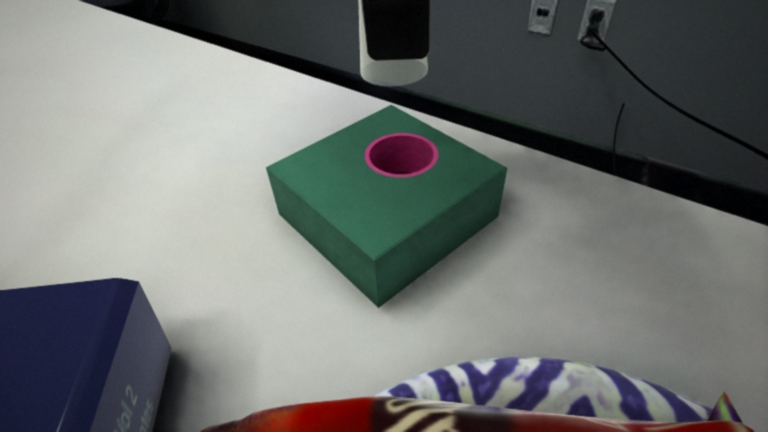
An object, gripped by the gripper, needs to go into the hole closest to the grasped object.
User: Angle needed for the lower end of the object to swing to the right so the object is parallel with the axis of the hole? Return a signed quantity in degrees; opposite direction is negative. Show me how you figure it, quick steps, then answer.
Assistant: Lower end at (394, 71)
10 mm back along its center line: (392, 46)
If it were straight, that would be at (393, 46)
The difference has a component of 0.7 px to the left
At about 2.61 px/mm, that's 0.7 / 2.61 = 0.3 mm
Its top leans asin(0.3 / 10) = 2° that way, so its lower end points to the right
Answer: -2

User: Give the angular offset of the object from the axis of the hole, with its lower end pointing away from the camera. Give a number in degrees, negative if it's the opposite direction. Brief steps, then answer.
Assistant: If it were straight, the object would be seen about 64° from end-on
It's seen about 66° from end-on
Its top leans 66 - 64 = 2° further from the camera, so its lower end points nearer to the camera
Answer: -2

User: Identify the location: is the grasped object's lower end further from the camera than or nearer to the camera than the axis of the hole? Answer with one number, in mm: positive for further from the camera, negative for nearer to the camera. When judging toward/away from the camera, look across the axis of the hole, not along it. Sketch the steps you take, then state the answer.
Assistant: Lower end at (394, 71), hole at (401, 153)
Gap along the axis ≈ 36.0 mm
Pushed straight in, it lands at (396, 145)
Its miss has a component of 8.4 px further from the camera
Scale that way ≈ 1.32 px/mm
Offset = 8.4 / 1.32 = 6.4 mm
Answer: +6.4
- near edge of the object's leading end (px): (394, 86)
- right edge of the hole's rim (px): (433, 153)
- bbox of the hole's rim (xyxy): [369, 135, 433, 174]
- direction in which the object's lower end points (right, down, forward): [0.07, 0.74, 0.67]
